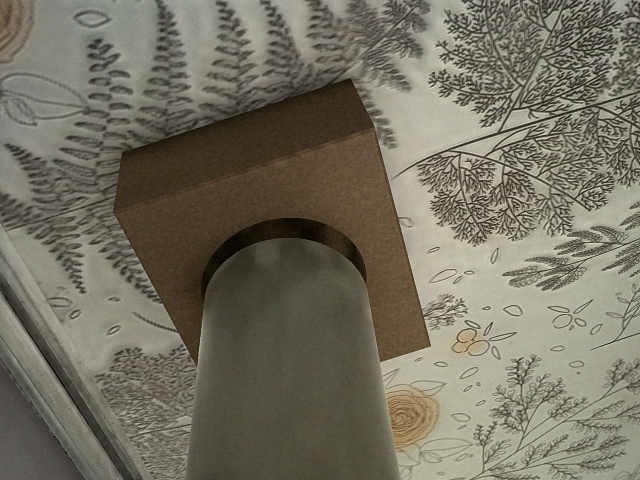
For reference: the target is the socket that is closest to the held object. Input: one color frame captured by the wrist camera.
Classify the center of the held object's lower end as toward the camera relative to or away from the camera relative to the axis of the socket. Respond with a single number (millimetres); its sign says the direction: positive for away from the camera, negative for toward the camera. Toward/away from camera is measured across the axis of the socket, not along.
-1
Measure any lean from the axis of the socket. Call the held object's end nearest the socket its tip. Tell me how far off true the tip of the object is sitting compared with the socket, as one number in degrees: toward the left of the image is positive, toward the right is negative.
-5°
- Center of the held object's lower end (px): (286, 301)
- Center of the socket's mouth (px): (284, 288)
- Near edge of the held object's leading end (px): (274, 236)
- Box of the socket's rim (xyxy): [201, 218, 366, 350]
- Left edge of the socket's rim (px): (202, 303)
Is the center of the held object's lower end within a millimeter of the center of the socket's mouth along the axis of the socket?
No
